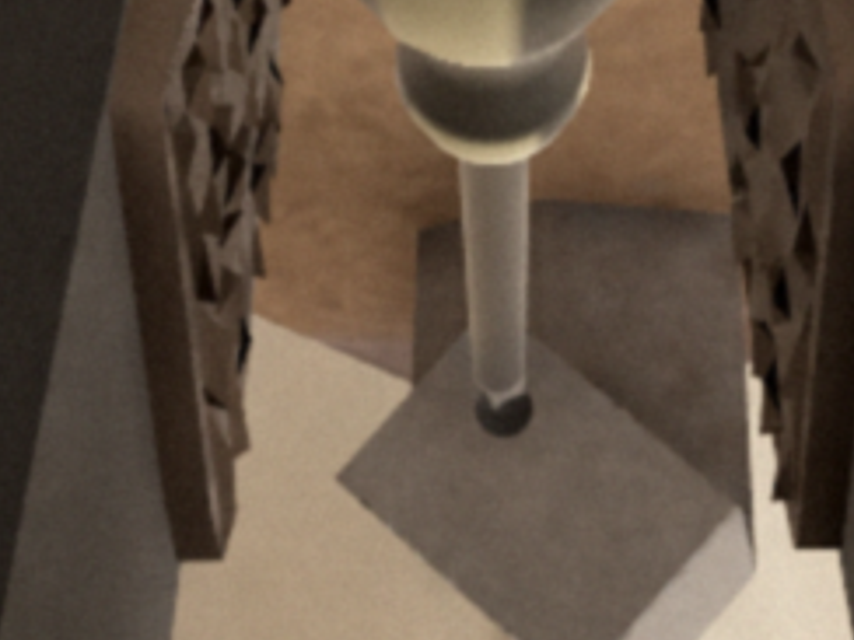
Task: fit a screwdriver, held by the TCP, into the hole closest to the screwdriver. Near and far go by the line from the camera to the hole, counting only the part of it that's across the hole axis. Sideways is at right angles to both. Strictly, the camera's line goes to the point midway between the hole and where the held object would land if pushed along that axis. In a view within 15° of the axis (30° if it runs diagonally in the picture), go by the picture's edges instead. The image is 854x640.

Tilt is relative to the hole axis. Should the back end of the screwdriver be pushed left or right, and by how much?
Left, 7°

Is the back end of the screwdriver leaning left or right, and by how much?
Right, 7°

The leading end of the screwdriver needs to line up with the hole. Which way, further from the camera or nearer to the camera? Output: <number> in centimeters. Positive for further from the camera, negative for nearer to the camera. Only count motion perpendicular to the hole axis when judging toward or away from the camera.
0.05

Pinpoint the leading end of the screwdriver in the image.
[499, 398]

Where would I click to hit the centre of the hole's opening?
[504, 409]

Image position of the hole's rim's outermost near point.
[519, 433]

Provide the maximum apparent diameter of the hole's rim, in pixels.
58 px

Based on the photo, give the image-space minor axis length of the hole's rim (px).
55 px

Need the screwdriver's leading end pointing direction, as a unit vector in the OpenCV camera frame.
[0.07, 0.27, 0.96]

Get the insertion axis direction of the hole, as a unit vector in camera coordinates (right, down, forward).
[0.20, 0.26, 0.94]

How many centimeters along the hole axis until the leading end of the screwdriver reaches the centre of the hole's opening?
0.68 cm

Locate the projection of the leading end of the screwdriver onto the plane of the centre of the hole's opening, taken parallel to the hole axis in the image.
[507, 412]

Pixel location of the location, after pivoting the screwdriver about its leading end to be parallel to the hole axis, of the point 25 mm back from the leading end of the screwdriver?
[464, 341]
